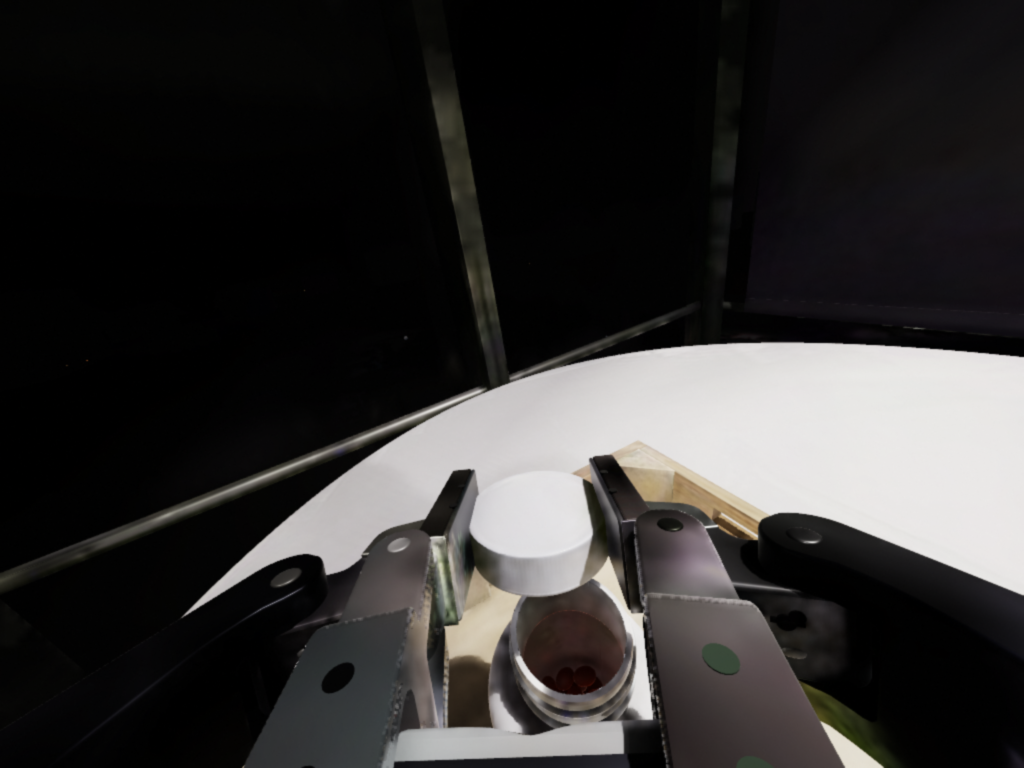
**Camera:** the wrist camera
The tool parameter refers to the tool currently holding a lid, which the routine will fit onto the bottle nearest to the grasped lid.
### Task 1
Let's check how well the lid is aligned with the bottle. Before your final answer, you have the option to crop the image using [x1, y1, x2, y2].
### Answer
[390, 448, 710, 768]
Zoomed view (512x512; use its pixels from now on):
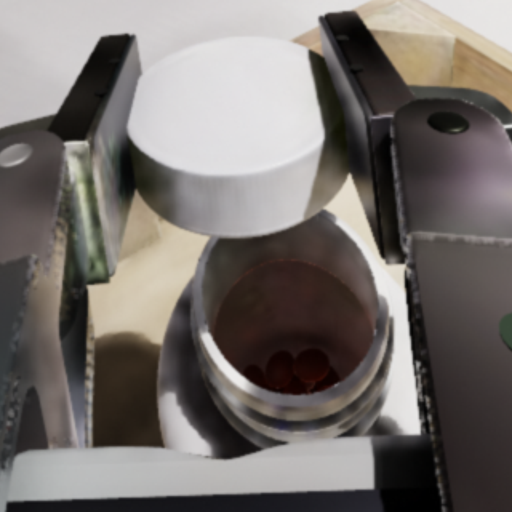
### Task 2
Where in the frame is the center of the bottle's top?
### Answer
[286, 286]
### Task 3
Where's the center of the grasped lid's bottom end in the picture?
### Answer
[239, 146]
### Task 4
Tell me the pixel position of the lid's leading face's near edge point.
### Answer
[248, 239]
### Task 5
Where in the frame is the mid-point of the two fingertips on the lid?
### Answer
[233, 70]
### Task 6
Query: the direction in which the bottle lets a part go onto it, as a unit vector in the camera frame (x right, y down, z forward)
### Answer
[0.14, 0.90, 0.41]
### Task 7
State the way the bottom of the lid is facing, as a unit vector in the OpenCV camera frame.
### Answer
[0.13, 0.96, 0.24]
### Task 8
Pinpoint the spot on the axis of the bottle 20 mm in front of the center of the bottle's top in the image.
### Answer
[278, 212]
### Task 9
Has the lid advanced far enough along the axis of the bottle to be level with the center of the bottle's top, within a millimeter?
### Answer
no
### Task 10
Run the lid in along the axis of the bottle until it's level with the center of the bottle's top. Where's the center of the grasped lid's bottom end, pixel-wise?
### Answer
[251, 227]
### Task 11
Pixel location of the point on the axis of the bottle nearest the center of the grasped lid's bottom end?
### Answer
[277, 201]
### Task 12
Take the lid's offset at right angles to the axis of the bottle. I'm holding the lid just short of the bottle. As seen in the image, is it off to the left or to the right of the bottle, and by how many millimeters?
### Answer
To the left, 5.1 mm
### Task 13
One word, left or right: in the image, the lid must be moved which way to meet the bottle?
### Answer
right
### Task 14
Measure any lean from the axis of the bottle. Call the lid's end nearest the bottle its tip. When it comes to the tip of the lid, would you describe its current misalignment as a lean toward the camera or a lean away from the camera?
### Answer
Toward
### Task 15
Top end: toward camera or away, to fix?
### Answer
toward
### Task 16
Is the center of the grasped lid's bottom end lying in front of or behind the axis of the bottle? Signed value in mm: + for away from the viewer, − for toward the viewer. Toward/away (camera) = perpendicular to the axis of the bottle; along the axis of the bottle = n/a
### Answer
11.6
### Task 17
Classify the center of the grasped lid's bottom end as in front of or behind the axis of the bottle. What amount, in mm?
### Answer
11.6 mm behind
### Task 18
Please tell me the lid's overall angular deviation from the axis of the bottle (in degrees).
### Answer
10
